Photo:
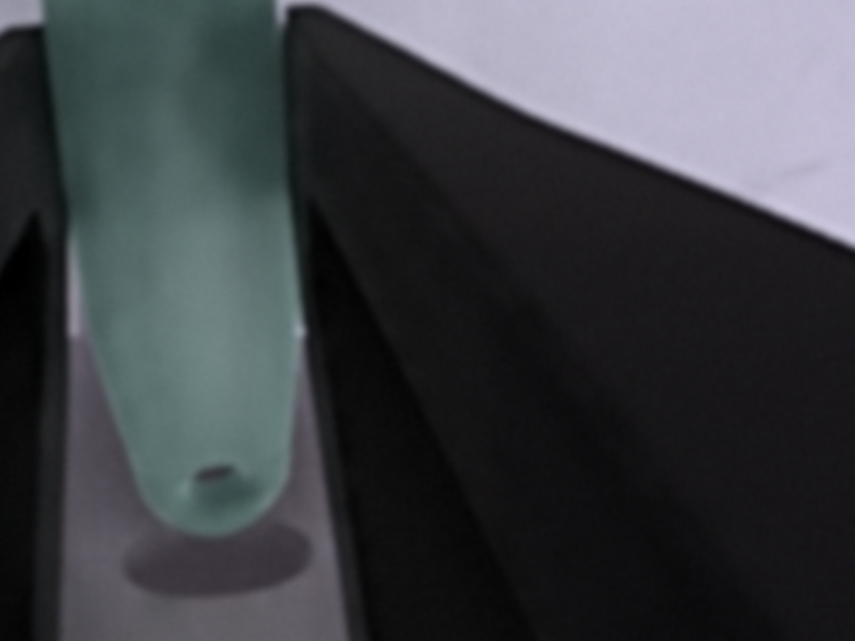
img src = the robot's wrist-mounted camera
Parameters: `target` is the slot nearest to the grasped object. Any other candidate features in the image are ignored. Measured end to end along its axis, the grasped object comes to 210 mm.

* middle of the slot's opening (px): (219, 557)
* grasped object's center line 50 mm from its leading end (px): (167, 67)
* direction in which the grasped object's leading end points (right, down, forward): [0.09, 0.85, 0.52]
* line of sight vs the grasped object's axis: 42.2 deg
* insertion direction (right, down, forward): [-0.10, 0.75, 0.65]
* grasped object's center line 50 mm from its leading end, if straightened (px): (302, 124)
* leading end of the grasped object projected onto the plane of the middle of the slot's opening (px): (217, 539)

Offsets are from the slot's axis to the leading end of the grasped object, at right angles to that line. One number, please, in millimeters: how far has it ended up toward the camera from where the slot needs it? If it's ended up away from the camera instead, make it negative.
-2.1 mm

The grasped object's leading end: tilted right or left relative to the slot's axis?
right

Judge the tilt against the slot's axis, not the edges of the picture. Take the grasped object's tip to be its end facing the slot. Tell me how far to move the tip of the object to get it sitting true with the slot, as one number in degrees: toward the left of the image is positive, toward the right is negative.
12.4°

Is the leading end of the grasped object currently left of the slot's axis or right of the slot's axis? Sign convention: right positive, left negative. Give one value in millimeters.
-0.6

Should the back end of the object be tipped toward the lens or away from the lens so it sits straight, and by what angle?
Toward the lens, 7.3°

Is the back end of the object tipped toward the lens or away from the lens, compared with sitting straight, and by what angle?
Away from the lens, 7.3°
